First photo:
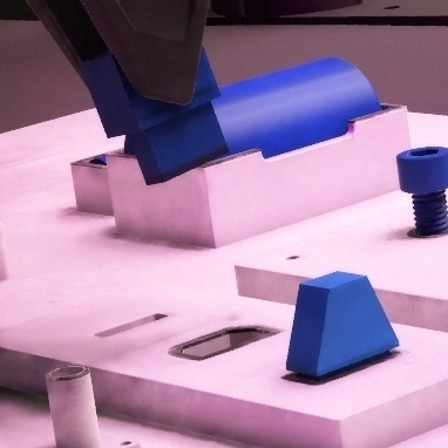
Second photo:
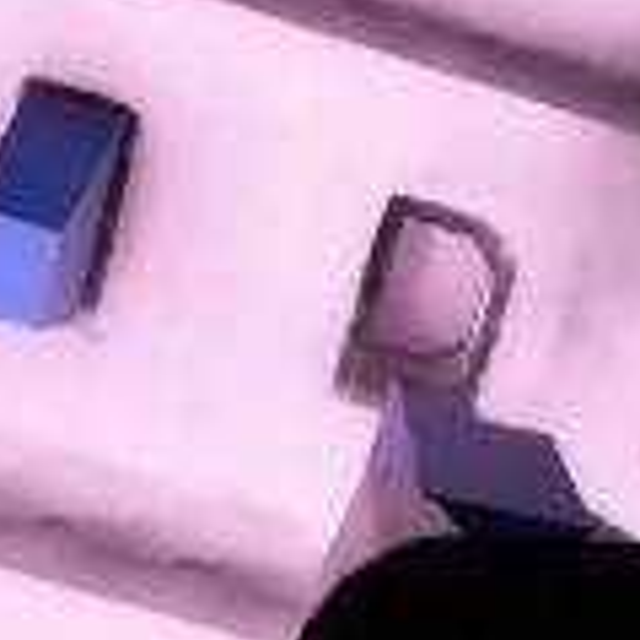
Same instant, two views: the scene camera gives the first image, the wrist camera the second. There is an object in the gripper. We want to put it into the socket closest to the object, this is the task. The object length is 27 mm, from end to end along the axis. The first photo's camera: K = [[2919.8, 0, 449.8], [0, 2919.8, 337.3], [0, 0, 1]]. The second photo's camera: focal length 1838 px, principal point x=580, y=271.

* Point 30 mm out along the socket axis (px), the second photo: x=393, y=459
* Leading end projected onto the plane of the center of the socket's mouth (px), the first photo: x=208, y=341
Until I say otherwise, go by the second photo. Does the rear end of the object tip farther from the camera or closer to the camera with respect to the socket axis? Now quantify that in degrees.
Closer, 5.9°
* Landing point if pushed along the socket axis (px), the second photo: x=454, y=311
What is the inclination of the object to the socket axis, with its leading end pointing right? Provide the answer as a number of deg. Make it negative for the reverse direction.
-11.9
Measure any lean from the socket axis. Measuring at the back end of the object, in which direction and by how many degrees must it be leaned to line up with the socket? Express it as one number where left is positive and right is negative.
+11.9°
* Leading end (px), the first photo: x=184, y=169
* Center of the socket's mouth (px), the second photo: x=428, y=317
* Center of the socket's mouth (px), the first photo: x=221, y=341
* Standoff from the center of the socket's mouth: 35 mm
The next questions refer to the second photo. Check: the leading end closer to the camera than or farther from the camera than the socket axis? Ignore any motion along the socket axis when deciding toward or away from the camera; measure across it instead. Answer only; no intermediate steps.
Closer
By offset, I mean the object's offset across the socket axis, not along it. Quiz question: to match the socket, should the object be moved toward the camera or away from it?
Away from it
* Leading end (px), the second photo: x=418, y=484
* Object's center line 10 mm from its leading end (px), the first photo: x=166, y=122
